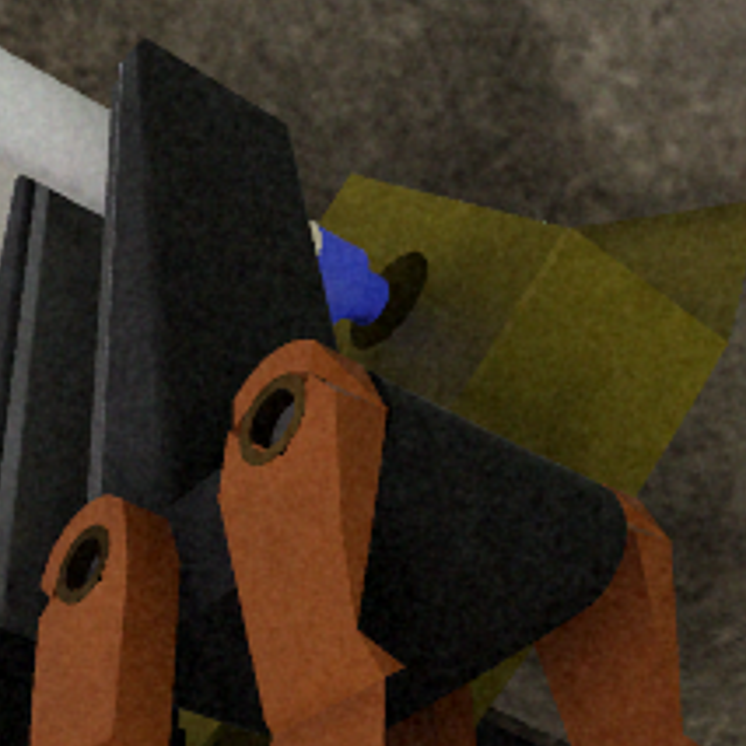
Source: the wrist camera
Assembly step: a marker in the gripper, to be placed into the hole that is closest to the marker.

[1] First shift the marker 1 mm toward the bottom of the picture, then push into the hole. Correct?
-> No. That move goes the wrong way. Tilt the marker's rear end 6° toward the top of the picture and 10° away from the viewer, pivoting on its leading end. Shift the marker 1 mm toward the top of the picture. Then slide it straight in.
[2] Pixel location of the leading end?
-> (370, 301)
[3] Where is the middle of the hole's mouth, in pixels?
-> (388, 299)
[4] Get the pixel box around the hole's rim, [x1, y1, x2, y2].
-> [350, 251, 427, 348]
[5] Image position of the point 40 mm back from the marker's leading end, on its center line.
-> (109, 165)
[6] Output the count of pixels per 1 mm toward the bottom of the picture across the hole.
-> 8.1
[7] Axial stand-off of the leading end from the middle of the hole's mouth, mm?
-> 2 mm
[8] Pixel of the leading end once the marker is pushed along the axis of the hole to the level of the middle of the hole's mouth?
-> (379, 307)
